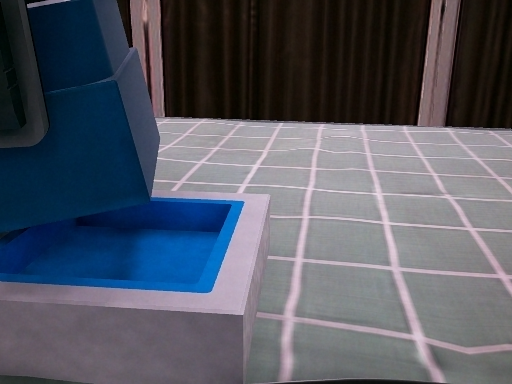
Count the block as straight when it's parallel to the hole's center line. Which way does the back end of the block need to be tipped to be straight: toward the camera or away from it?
The back end needs to be tipped away from the camera.
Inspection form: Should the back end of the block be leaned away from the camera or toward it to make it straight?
The back end should be leaned 4.1° away from the camera.
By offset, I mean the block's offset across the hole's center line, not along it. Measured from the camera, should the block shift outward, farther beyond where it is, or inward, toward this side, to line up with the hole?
Inward
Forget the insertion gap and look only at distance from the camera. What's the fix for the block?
Move it toward the camera.
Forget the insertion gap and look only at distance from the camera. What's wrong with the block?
Too far from the camera.
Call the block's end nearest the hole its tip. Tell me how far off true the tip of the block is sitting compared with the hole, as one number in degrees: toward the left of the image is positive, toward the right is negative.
-11.7°
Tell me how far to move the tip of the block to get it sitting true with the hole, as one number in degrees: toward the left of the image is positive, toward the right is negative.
11.7°
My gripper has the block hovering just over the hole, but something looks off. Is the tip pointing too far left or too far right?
Too far right.
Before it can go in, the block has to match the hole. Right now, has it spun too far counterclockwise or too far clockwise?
counterclockwise
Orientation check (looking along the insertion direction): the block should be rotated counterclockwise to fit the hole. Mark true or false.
False
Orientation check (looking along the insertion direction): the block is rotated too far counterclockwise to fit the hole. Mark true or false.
True
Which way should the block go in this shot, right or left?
It should go right.
